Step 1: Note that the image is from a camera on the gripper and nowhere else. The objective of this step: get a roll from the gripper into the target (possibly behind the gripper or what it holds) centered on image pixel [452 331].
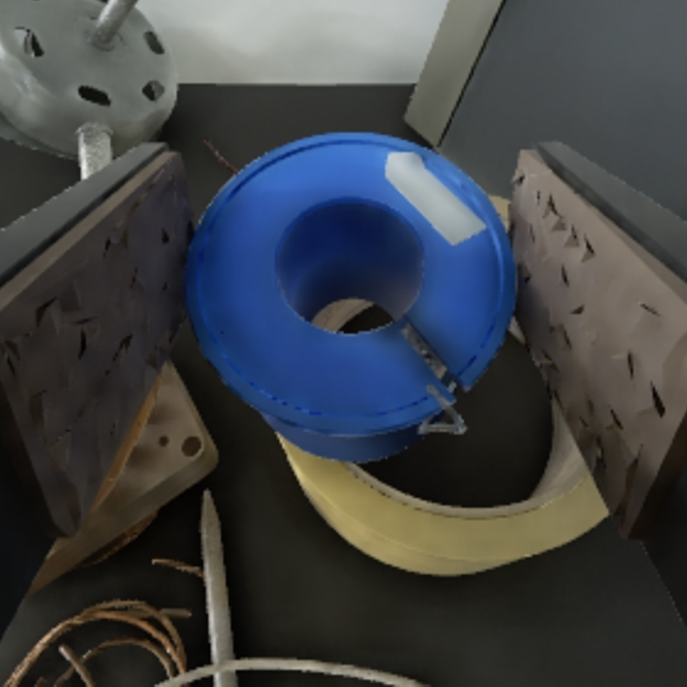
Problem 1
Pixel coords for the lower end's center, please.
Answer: (353, 344)
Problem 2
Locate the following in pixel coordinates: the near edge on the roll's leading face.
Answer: (328, 459)
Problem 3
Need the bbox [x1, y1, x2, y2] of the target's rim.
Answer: [293, 208, 620, 508]
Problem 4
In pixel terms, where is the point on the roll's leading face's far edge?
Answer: (373, 250)
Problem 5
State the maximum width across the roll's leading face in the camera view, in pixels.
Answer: 218
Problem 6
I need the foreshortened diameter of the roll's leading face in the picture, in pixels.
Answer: 212
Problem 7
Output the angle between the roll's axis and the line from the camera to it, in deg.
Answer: 16
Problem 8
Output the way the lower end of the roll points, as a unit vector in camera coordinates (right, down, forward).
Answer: [0.01, 0.47, 0.88]
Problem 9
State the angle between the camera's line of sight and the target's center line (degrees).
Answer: 28
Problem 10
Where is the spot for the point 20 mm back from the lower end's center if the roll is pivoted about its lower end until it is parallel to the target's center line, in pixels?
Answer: (351, 301)
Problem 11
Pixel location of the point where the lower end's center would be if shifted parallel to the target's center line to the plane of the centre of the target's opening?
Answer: (353, 359)
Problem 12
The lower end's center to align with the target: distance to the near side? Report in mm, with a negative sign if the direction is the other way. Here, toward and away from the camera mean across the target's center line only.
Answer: -12
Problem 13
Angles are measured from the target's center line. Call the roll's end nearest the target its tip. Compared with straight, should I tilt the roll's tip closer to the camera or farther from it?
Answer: Closer to the camera.
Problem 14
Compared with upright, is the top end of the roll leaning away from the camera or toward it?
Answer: toward
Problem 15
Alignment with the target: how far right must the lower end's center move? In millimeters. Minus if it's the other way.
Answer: 23
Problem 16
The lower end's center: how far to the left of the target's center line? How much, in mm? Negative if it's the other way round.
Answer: 23
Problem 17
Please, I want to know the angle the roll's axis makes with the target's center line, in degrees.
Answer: 8
